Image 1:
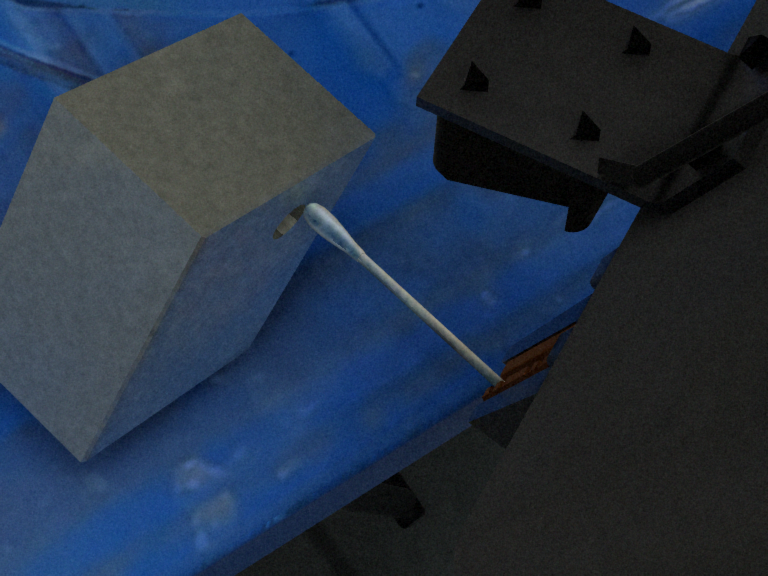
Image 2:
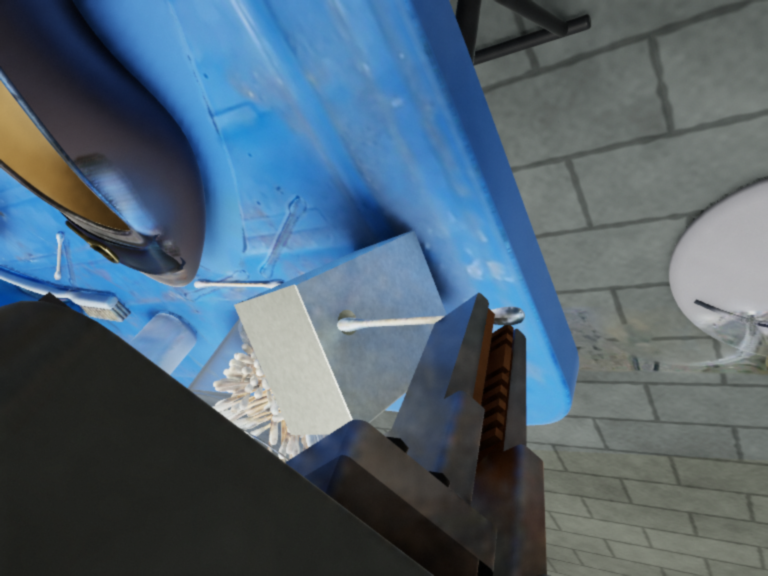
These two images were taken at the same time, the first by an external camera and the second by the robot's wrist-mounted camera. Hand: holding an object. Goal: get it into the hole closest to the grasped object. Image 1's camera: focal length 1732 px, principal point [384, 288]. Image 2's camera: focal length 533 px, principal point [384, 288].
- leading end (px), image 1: [306, 207]
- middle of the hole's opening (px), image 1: [288, 222]
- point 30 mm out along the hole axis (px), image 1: [401, 326]
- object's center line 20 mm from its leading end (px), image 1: [380, 274]
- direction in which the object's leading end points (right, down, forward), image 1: [-0.70, -0.64, 0.31]
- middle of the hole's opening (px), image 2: [347, 322]
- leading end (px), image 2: [339, 324]
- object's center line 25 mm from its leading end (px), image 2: [391, 322]
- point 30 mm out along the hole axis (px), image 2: [412, 307]
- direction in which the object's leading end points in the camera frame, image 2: [-0.69, 0.08, 0.72]
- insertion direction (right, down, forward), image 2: [-0.71, 0.20, 0.68]
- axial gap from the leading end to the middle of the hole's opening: 1.3 mm
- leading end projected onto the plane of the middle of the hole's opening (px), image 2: [337, 325]
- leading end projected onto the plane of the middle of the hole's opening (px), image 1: [302, 202]
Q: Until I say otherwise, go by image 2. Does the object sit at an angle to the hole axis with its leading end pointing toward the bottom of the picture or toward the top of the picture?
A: up
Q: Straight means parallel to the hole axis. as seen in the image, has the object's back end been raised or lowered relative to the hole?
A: it's been lowered.
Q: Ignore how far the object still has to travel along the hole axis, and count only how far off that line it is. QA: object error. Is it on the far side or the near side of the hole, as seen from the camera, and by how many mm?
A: Near side, 5.1 mm
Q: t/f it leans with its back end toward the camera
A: true
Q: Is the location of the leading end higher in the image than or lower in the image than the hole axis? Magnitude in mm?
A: 0.2 mm lower
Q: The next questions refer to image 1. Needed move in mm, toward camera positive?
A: -2.7 mm
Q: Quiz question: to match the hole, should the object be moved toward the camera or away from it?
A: Away from it
